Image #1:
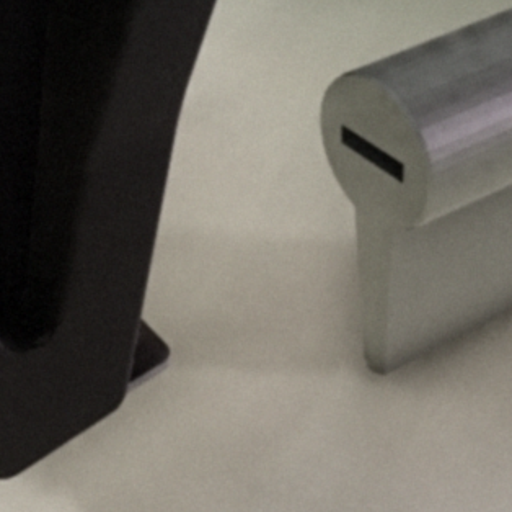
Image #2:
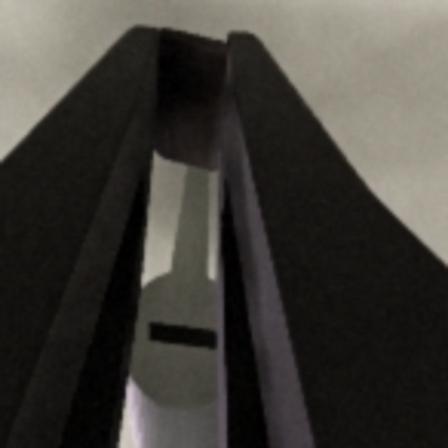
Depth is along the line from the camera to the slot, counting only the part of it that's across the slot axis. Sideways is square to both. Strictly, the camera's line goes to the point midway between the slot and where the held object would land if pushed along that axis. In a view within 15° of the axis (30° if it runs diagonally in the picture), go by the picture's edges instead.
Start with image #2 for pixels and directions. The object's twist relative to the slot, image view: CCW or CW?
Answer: CW
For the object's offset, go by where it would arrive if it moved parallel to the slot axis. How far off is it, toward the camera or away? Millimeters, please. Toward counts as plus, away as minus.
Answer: -9.3 mm
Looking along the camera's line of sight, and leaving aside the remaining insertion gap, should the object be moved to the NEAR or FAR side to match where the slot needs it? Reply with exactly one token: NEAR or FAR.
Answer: NEAR
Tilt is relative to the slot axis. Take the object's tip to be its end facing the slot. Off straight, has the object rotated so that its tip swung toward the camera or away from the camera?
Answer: Toward the camera
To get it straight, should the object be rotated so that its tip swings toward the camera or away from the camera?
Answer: Away from the camera
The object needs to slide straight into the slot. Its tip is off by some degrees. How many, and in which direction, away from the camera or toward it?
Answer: 7 degrees, toward the camera.
